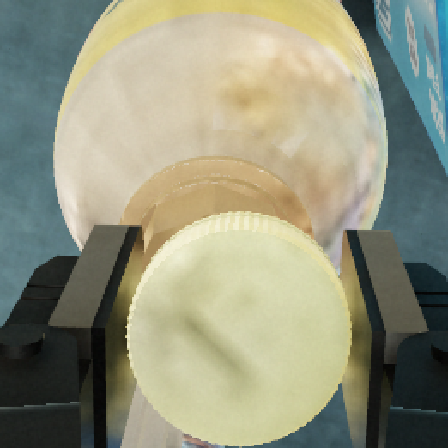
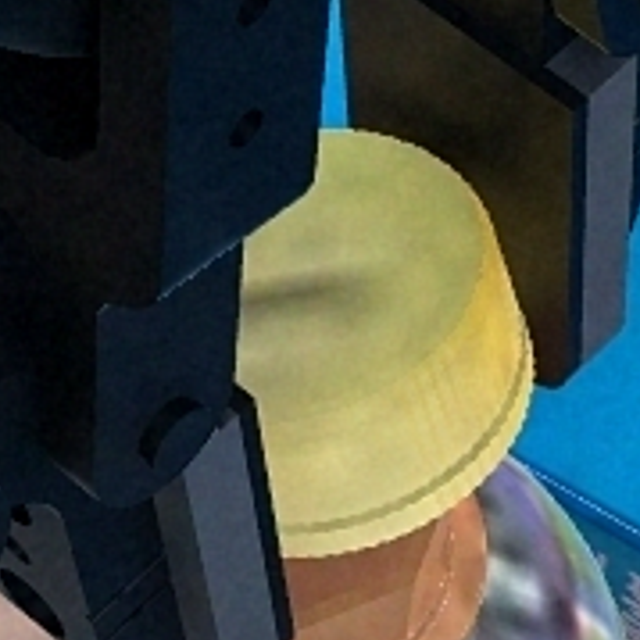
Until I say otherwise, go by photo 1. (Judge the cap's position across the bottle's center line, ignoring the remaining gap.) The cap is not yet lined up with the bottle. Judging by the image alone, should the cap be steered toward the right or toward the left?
Toward the left
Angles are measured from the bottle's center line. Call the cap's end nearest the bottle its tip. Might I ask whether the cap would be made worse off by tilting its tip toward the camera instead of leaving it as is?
No
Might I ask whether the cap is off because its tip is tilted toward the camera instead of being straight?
No
